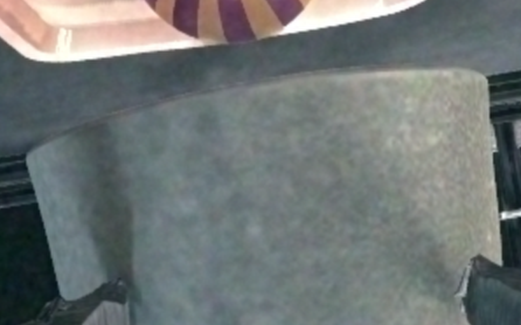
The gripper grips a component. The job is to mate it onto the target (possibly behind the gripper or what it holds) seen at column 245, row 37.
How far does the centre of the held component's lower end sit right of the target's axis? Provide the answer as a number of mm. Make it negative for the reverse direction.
0.0
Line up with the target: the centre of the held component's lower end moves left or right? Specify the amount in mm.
0.0 mm
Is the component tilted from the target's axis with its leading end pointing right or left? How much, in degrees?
0°
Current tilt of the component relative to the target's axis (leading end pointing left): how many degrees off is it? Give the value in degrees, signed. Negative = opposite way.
0
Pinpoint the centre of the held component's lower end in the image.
(259, 123)
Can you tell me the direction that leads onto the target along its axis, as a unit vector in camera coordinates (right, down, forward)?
[-0.17, -0.99, -0.02]
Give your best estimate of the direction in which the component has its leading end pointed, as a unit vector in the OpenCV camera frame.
[-0.16, -0.99, -0.02]
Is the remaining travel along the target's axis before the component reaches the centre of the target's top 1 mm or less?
No
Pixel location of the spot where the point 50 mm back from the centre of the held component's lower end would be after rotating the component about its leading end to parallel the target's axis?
(290, 299)
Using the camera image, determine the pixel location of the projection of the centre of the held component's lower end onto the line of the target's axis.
(260, 124)
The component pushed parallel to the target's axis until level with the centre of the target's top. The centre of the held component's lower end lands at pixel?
(244, 36)
